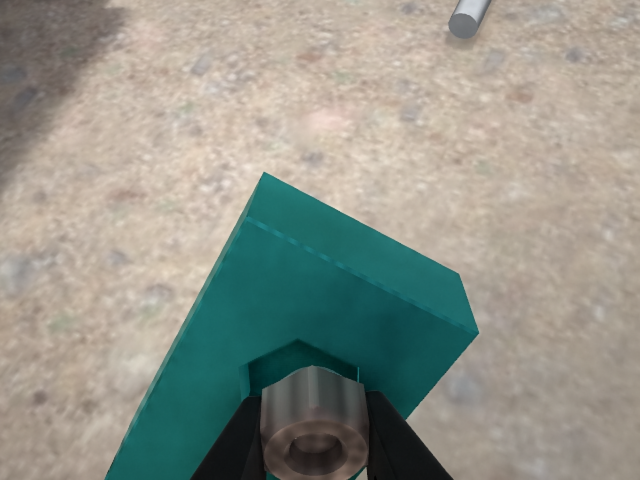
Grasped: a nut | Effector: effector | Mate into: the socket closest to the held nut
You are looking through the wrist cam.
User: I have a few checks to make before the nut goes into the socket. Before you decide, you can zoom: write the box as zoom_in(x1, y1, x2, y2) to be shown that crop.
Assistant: zoom_in(210, 230, 460, 480)
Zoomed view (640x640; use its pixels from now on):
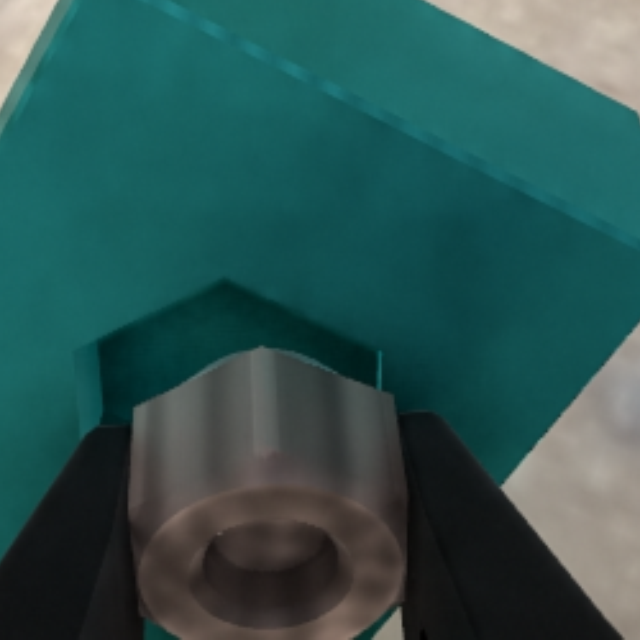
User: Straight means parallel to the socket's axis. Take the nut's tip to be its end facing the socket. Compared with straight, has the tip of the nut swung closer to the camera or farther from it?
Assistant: closer
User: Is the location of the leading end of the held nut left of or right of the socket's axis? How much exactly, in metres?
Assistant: Right, 0.003 m
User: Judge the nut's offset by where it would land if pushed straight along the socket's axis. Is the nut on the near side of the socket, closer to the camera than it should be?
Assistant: Yes
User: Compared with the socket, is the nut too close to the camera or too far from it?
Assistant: Too close
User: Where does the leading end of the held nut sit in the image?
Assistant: [263, 409]
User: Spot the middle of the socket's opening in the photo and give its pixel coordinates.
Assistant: [228, 421]
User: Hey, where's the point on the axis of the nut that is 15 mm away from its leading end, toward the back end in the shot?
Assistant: [271, 569]
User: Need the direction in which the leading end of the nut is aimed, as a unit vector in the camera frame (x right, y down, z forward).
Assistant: [-0.04, -0.52, 0.86]
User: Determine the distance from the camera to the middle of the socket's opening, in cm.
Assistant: 12.0 cm
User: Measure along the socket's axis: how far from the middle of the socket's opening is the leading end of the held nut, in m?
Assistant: 0.001 m
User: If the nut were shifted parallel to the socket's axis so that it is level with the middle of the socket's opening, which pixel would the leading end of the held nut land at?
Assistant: [264, 403]
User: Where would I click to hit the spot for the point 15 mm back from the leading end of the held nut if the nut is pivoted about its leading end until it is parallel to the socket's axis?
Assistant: [251, 558]
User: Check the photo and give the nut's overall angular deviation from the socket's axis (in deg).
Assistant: 7°
